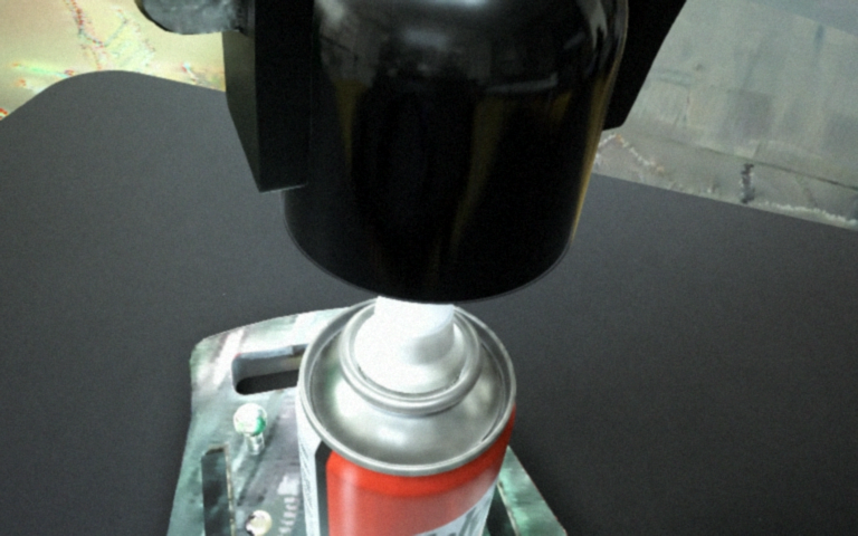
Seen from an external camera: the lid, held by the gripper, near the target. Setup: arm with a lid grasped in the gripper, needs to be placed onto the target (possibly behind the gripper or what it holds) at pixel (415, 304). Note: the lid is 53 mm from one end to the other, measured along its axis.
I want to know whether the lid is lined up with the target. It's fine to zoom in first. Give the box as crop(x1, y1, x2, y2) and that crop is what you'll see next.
crop(200, 0, 700, 500)
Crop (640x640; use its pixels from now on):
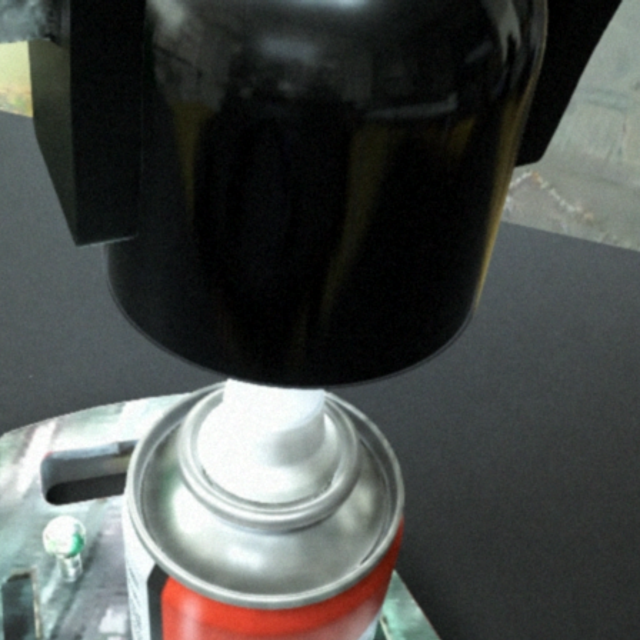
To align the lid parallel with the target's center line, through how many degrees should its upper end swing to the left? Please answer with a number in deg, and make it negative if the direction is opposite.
0
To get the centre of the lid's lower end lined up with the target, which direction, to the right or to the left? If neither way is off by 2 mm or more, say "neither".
neither
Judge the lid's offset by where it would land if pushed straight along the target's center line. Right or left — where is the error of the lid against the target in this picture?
Right
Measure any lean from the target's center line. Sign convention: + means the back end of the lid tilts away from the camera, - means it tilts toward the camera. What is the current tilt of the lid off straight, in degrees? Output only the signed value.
+2
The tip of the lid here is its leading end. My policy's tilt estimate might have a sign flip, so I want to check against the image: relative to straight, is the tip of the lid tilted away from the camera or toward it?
The tip is tilted toward the camera.
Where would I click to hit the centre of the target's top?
[275, 389]
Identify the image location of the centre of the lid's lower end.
[293, 258]
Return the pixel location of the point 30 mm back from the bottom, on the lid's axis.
[313, 54]
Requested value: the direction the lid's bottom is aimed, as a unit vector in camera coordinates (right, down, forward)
[-0.08, 0.74, 0.67]
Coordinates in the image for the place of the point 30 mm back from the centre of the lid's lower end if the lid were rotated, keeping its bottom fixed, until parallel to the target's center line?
[314, 58]
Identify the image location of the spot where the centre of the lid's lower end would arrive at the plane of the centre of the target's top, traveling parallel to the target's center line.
[279, 390]
